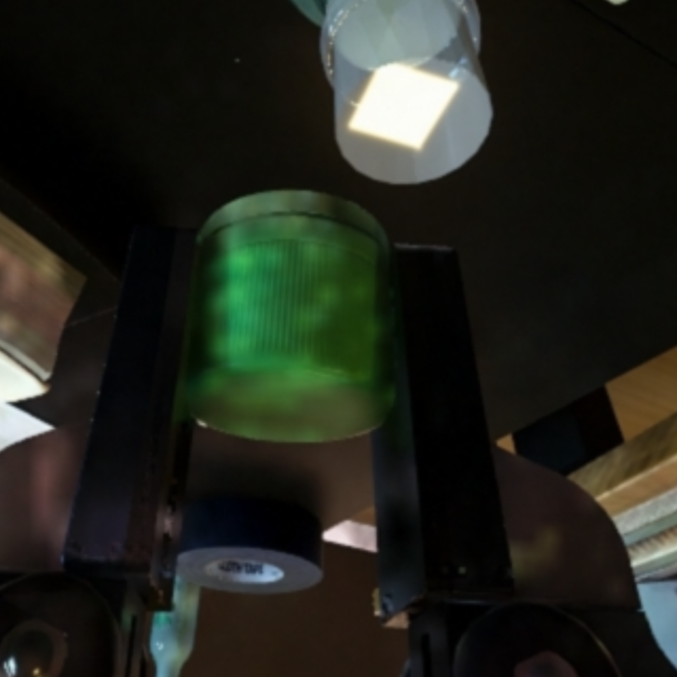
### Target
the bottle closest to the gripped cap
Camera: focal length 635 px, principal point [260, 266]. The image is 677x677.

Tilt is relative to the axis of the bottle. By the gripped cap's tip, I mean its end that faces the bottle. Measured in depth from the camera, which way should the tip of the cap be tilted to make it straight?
Away from the camera

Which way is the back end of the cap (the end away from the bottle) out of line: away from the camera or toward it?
Away from the camera

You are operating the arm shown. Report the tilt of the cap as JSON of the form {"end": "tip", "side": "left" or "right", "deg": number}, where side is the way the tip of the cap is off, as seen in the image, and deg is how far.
{"end": "tip", "side": "right", "deg": 2}

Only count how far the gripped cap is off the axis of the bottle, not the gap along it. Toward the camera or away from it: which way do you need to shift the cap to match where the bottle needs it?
Toward

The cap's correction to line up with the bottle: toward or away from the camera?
Toward

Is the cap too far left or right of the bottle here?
left

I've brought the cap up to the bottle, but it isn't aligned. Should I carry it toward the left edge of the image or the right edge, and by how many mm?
The right edge, 16.9 mm

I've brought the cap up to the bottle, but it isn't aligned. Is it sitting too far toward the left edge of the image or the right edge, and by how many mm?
The left edge, 16.9 mm
